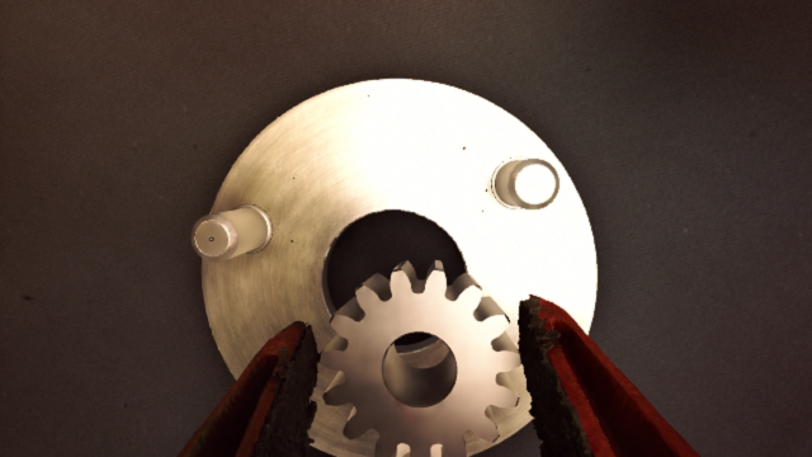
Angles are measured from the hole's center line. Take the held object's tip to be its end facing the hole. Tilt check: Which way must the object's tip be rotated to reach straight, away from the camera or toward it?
The tip must be rotated 7° toward the camera.
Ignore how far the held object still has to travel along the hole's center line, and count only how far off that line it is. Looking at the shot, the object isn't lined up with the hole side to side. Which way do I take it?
Left
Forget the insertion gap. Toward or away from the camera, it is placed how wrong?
Too far away from the camera
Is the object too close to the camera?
No.
